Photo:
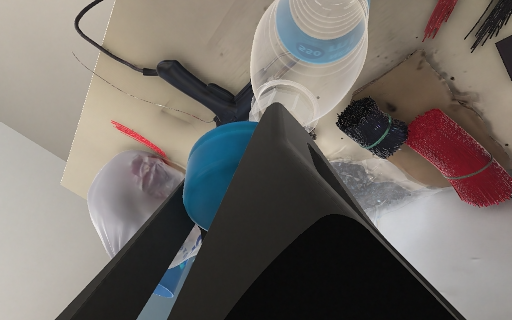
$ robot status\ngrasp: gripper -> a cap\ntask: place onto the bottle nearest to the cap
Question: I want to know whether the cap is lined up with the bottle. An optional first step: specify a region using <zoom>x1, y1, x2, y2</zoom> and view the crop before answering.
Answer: <zoom>100, 0, 390, 290</zoom>
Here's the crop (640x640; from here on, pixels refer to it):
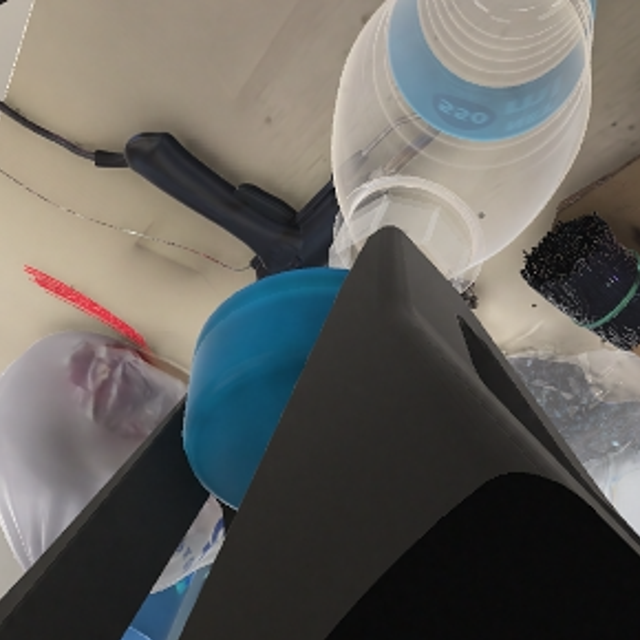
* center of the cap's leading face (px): (321, 368)
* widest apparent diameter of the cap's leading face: 252 px
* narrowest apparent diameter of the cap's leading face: 181 px
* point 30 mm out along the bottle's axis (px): (344, 406)
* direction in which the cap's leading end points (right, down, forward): [-0.06, -0.68, 0.73]
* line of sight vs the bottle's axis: 43°
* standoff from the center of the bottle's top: 38 mm
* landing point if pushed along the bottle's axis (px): (392, 208)
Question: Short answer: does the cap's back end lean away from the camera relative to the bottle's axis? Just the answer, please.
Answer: no
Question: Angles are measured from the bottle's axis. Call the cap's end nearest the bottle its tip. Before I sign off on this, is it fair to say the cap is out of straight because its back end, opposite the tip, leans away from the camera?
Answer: No
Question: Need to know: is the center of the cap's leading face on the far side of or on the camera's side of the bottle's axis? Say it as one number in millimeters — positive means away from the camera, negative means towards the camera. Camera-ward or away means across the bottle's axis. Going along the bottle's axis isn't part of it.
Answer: -17
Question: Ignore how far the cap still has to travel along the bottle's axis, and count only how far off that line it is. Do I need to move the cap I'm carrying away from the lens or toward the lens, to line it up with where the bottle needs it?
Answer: I need to move it away from the lens.
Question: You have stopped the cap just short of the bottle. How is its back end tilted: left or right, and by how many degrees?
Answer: Right, 19°
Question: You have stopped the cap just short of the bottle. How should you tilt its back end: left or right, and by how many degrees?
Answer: Left, 19°
